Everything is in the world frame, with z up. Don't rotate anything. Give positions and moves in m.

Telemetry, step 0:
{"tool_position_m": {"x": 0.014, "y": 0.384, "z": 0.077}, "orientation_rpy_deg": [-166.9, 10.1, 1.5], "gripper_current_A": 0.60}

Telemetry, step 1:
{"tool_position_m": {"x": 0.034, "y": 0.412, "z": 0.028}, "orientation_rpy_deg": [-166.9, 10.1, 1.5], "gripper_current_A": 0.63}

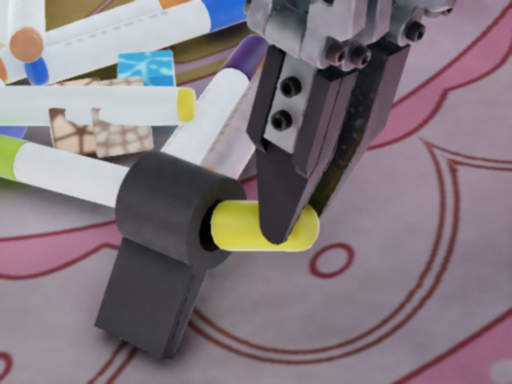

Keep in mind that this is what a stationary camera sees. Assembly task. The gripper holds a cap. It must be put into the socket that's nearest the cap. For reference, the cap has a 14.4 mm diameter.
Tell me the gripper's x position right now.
0.034
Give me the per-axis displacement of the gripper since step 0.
{"x": 0.020, "y": 0.028, "z": -0.049}
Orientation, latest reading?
[-166.9, 10.1, 1.5]
